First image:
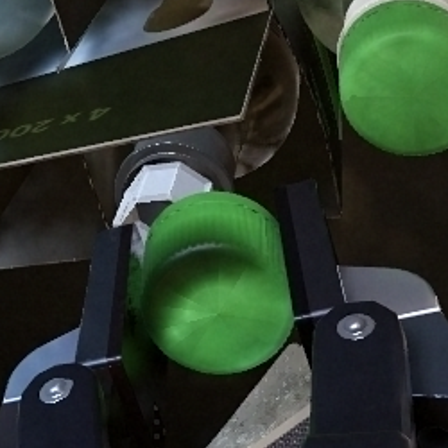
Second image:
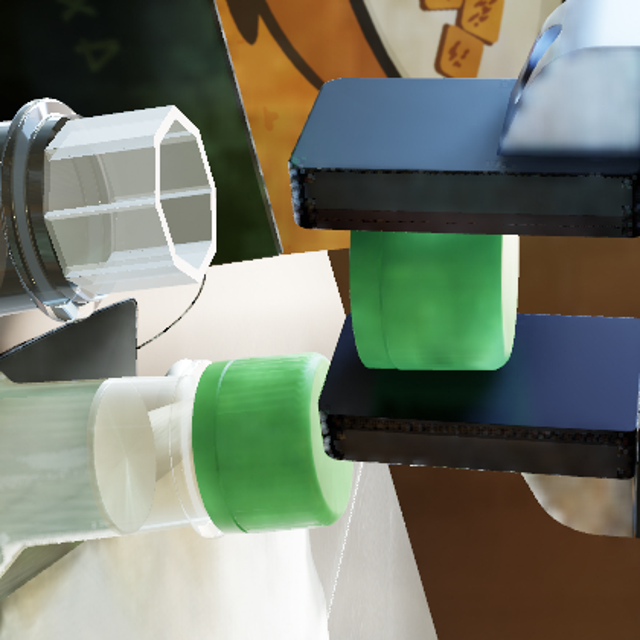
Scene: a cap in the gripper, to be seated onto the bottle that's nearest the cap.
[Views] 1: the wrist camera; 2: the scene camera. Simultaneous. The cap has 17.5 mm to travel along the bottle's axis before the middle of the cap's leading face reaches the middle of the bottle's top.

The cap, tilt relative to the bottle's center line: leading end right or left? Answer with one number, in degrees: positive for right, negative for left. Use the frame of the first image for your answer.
-8
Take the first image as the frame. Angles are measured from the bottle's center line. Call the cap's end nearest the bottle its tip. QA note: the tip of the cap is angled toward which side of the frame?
Left
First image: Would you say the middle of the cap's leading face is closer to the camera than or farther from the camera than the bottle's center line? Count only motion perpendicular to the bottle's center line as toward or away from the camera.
closer
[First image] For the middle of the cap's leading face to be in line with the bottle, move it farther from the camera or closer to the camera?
farther
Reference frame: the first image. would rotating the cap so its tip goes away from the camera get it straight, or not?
no
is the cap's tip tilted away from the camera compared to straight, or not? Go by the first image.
yes
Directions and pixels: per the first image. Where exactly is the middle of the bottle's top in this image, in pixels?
(161, 237)
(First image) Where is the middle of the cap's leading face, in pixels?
(216, 254)
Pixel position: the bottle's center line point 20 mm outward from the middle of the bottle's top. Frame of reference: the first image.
(142, 297)
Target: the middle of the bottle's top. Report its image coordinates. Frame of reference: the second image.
(187, 194)
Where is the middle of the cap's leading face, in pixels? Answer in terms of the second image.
(369, 261)
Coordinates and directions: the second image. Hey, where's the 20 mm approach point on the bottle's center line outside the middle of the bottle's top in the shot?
(353, 172)
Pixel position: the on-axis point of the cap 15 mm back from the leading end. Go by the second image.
(493, 262)
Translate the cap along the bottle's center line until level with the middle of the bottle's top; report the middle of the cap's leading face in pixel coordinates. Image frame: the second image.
(232, 277)
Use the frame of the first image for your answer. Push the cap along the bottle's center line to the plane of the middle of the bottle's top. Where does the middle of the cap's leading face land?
(227, 203)
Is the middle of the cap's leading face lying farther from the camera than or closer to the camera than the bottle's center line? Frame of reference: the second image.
farther
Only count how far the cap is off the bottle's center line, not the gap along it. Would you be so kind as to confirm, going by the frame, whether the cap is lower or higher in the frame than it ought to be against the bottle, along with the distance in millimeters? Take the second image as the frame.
Lower, 10.5 mm
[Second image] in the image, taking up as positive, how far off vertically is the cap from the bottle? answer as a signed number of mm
-10.5 mm
